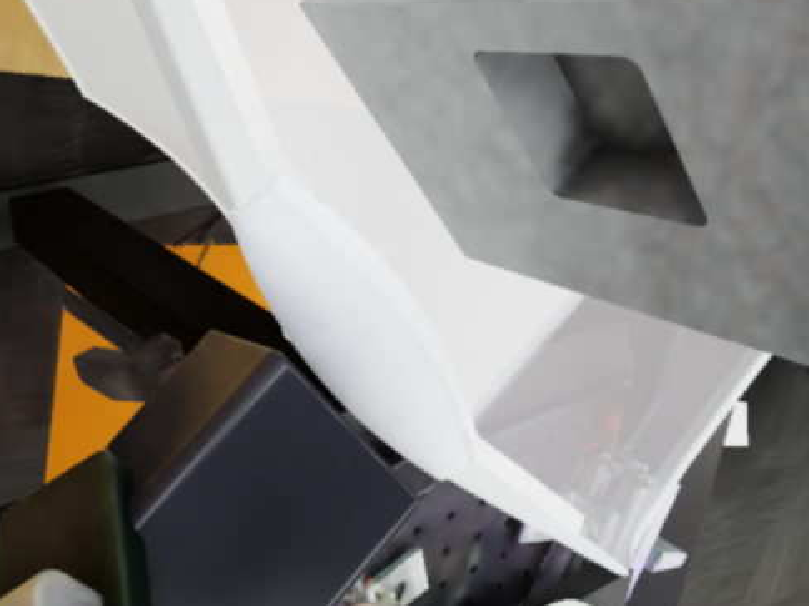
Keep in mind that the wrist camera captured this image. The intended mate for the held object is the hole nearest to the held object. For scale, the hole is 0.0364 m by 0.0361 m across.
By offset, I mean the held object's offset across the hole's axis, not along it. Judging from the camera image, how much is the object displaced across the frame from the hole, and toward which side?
3.3 mm toward the left

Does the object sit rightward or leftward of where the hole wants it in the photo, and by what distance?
Leftward, 3.3 mm

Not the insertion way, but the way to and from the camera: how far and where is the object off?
1.8 mm too far from the camera
